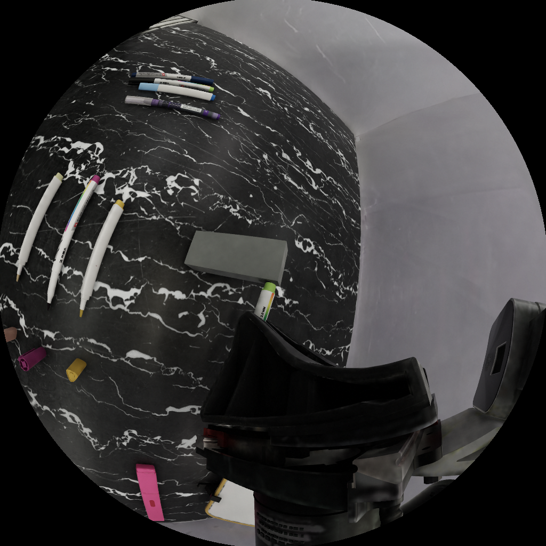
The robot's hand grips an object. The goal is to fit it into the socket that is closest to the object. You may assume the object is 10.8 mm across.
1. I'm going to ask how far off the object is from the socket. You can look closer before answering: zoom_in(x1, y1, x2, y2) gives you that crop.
zoom_in(230, 250, 330, 350)
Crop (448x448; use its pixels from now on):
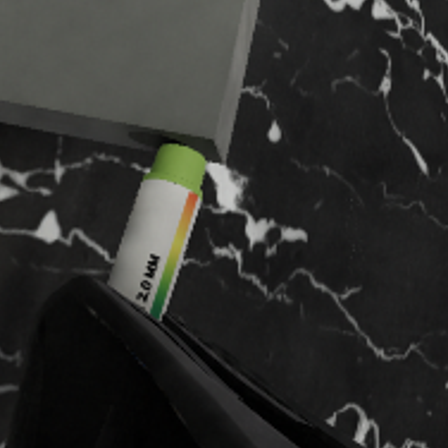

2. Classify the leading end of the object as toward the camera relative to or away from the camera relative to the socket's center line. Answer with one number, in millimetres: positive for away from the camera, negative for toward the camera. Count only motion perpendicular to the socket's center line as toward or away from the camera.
-8.8

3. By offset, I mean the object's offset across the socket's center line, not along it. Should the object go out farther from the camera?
Yes

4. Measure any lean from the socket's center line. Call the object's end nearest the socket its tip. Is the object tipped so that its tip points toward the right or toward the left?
Its tip points toward the right.

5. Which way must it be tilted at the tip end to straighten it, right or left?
left

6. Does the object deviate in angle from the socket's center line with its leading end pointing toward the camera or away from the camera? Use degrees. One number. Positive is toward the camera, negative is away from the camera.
-10

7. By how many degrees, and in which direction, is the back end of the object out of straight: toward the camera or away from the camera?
10°, toward the camera
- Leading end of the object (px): (183, 154)
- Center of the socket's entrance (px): (157, 141)
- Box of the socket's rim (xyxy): [126, 131, 187, 150]
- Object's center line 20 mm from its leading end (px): (149, 259)
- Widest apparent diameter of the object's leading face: 50 px
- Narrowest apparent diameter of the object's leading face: 19 px
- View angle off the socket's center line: 77 degrees
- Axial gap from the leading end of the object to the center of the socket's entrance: 3.2 mm
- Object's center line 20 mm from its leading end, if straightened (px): (158, 265)
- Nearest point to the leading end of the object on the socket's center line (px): (153, 157)
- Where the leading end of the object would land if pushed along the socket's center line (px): (187, 137)
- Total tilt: 11 degrees
